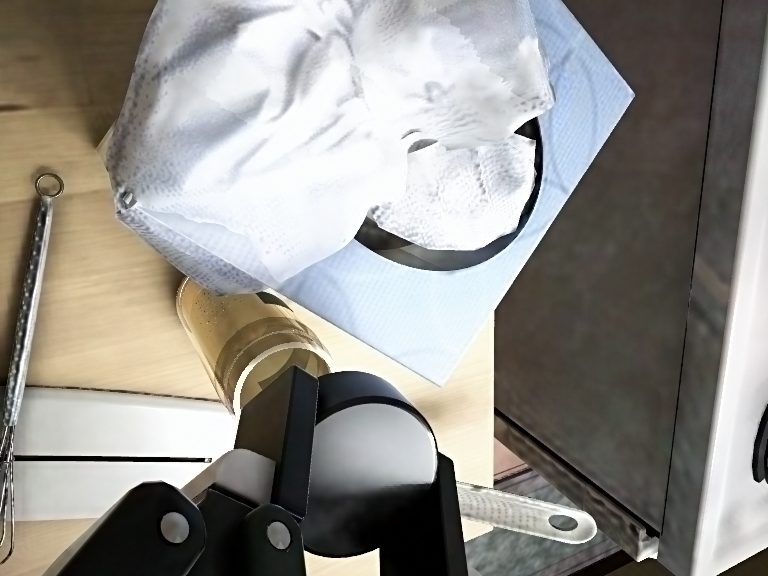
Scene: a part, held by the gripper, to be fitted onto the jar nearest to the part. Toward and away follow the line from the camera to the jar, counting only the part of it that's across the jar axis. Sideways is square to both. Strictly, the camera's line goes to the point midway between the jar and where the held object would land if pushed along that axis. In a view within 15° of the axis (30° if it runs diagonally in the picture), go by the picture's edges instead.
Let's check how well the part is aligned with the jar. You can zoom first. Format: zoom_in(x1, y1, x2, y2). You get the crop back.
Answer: zoom_in(130, 216, 490, 576)
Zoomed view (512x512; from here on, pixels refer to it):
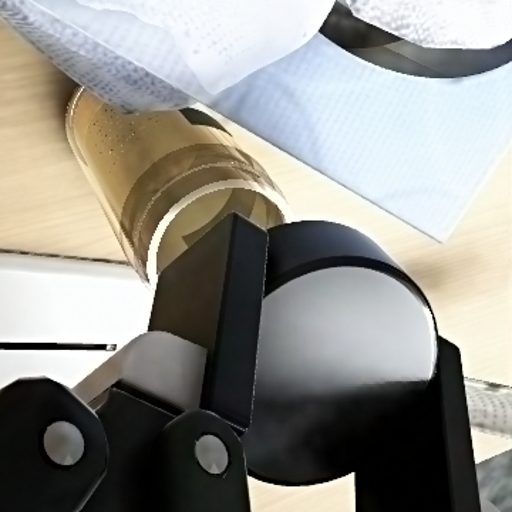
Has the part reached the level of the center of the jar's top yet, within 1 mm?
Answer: No
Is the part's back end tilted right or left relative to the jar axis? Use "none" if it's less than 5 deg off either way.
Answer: none
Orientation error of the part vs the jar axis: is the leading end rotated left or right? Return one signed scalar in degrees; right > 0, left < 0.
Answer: +1
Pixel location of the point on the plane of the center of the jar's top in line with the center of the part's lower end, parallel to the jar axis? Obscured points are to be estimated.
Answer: [209, 213]
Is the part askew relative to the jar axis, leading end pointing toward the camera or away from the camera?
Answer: Away
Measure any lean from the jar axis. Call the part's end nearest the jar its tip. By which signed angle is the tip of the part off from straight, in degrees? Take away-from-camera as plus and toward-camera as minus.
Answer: +4°
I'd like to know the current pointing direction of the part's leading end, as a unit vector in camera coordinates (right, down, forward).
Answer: [-0.39, -0.24, 0.89]
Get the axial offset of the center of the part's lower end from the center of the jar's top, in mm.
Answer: 52 mm
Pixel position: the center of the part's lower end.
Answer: [296, 329]
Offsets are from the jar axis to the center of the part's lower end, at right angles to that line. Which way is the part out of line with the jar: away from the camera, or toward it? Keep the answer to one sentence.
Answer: It is out of line toward the camera.
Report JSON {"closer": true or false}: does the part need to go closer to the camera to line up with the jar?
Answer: {"closer": false}
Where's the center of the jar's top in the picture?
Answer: [225, 252]
